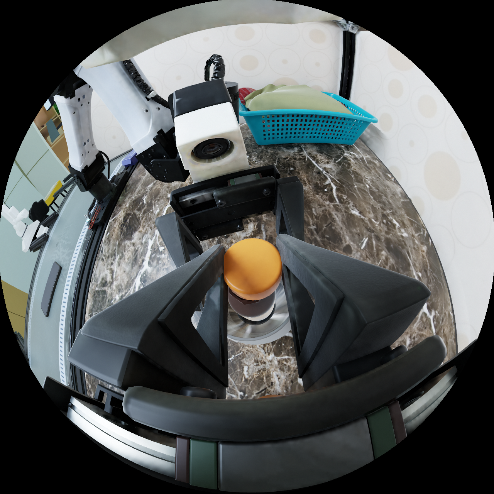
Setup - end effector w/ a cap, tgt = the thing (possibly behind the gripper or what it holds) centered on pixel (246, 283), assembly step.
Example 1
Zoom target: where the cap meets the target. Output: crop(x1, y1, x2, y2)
crop(180, 230, 300, 350)
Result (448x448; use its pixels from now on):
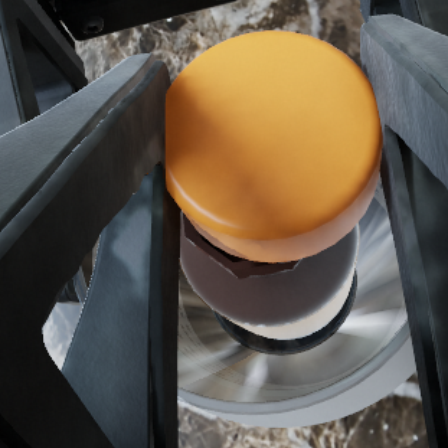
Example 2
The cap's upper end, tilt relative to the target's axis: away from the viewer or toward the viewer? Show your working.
If it were straight, the cap would be seen about 20° from end-on
It's seen about 24° from end-on
Its upper end leans 24 - 20 = 4° away from the viewer, so its bottom points toward the viewer
Answer: away
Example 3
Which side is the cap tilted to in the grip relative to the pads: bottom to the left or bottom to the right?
right
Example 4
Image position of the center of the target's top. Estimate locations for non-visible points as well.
(250, 198)
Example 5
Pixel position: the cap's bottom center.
(275, 161)
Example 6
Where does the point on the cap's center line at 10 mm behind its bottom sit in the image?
(268, 134)
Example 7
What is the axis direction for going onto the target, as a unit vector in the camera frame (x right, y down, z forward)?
[0.11, 0.46, 0.88]
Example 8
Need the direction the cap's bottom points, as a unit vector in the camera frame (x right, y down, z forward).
[0.14, 0.52, 0.84]
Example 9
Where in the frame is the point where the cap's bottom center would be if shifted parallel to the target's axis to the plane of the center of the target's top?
(282, 190)
